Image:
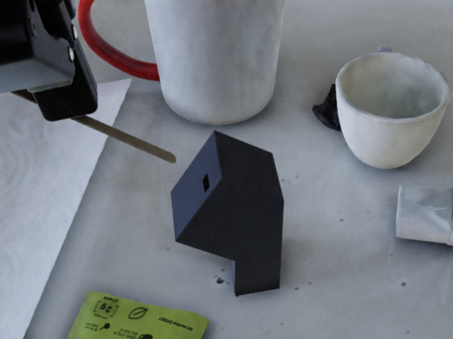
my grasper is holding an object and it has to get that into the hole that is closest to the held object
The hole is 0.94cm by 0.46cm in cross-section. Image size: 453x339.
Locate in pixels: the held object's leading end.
(175,159)
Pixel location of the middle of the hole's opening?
(205,183)
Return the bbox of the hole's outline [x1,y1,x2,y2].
[202, 174, 209, 191]
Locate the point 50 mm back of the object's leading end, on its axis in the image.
(80,117)
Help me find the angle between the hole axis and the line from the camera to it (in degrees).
67°
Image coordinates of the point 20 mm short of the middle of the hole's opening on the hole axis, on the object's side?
(167,169)
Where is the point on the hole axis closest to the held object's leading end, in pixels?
(171,170)
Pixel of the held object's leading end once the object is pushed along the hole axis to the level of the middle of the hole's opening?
(210,172)
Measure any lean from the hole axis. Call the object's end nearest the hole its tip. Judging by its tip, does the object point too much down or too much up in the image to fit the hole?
down
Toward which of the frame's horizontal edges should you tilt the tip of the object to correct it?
Toward the top edge
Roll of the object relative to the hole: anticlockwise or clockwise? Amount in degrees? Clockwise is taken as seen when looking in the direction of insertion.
Hard to tell from this view: probably between 30° clockwise and 5° anticlockwise. A closer look or another angle would help.
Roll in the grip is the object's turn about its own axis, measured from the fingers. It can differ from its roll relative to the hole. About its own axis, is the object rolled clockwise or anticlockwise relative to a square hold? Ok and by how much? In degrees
Hard to tell from this view: probably between 11° clockwise and 24° anticlockwise. A closer look or another angle would help.
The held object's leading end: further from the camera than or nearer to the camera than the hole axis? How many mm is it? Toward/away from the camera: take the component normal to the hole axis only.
0 mm
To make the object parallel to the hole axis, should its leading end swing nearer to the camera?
yes
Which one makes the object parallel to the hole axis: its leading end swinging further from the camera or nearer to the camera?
nearer
